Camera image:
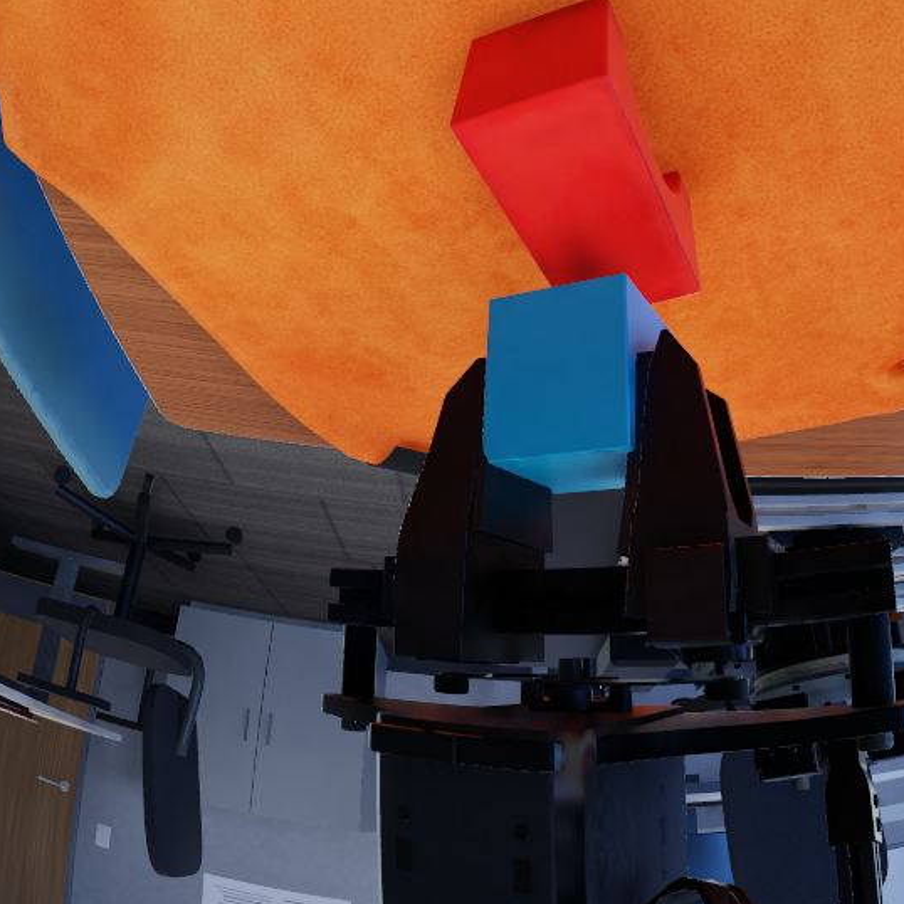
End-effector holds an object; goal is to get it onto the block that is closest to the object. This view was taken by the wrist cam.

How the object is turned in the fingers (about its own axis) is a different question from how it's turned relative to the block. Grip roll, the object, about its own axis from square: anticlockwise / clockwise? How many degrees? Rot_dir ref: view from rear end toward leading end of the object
Clockwise, 1°

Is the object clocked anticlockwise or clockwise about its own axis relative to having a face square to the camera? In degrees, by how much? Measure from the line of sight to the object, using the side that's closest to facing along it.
Anticlockwise, 22°

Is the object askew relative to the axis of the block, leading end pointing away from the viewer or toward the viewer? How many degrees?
Toward, 15°

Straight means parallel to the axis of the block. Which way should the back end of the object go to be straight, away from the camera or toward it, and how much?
Toward the camera, 15 degrees.

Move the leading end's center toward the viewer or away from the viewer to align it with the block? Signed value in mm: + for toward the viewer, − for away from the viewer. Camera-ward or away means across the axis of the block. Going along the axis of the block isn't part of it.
11.1

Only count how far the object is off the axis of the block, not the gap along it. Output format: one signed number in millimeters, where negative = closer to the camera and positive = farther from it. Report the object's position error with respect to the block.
11.1

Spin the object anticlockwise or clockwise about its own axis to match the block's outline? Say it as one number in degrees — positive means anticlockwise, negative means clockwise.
0
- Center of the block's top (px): [587, 218]
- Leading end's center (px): [585, 318]
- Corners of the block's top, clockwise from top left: [446, 126], [606, 73], [702, 294], [574, 325]
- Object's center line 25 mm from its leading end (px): [586, 449]
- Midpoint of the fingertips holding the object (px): [580, 359]
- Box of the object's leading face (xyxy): [484, 271, 675, 354]
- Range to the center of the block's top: 14.3 cm
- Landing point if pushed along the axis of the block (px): [586, 259]
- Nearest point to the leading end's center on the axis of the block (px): [586, 278]
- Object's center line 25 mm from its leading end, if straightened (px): [584, 435]
